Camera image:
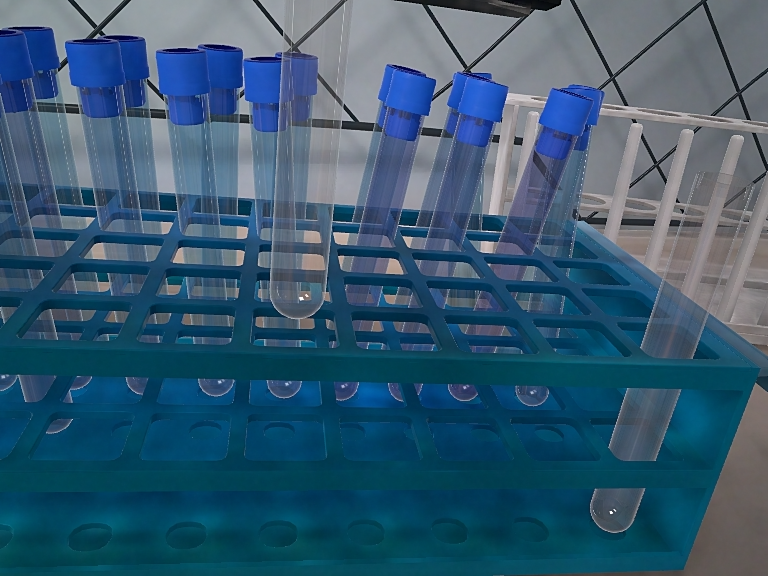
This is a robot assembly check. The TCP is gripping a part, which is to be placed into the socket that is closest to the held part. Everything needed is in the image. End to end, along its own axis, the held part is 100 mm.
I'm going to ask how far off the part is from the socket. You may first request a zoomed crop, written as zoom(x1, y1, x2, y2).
zoom(140, 150, 420, 430)
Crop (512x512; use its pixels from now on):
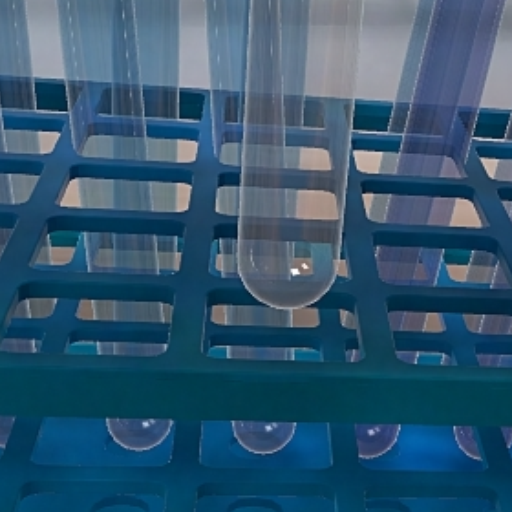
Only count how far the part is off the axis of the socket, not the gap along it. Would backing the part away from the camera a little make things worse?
No
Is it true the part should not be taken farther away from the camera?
No
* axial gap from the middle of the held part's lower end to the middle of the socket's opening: 0.0041 m
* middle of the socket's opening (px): (282,323)
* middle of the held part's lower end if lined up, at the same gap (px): (284,292)
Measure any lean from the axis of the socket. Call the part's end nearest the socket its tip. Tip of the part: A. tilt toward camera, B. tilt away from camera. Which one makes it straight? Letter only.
A
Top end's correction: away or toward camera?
away
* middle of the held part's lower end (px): (284,302)
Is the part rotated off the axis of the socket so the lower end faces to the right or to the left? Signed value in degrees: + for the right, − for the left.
-1
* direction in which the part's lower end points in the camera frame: [-0.12, 0.89, 0.44]
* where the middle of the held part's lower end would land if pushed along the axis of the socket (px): (283,334)
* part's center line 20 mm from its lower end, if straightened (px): (295,141)
